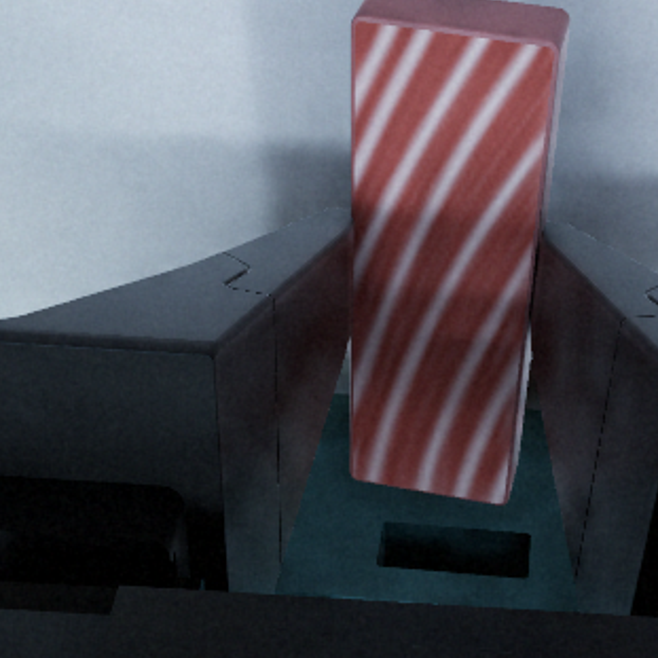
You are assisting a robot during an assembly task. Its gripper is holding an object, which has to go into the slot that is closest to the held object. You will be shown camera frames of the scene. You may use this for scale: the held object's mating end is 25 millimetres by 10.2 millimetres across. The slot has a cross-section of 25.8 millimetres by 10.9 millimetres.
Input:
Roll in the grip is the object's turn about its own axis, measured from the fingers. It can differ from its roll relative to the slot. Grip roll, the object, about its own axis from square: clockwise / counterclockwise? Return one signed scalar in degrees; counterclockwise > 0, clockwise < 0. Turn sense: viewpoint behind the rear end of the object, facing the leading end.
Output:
-10

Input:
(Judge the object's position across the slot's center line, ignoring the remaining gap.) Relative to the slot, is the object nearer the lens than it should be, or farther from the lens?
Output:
Nearer

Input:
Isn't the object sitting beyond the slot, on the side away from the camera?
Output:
No

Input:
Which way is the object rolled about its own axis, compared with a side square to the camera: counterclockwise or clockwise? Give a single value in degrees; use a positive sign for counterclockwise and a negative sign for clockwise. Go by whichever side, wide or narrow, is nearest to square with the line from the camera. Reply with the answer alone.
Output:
-9

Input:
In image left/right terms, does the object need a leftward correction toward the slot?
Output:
No

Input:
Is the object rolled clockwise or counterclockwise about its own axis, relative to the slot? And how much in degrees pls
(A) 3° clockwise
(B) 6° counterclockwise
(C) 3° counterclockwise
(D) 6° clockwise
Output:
D

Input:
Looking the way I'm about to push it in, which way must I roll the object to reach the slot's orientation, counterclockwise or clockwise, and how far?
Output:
Counterclockwise, 6°.

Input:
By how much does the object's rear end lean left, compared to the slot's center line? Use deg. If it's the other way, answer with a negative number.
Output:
-1

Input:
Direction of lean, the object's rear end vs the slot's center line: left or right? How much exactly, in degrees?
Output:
right, 1°

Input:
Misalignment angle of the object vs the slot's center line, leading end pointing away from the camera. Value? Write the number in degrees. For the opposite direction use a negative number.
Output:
1

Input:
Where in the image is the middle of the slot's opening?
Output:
(454, 549)

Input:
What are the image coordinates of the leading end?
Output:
(434, 472)

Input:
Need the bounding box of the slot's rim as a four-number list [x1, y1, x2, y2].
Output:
[375, 521, 530, 579]

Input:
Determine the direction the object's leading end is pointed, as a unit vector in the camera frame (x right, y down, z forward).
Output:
[-0.05, 0.74, 0.67]

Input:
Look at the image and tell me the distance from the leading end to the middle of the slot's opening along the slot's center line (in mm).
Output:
22.5 mm

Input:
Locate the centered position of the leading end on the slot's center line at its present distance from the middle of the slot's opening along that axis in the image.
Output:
(459, 450)

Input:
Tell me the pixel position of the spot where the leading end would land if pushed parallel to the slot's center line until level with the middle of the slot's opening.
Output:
(430, 572)

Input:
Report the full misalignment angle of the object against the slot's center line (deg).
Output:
1°
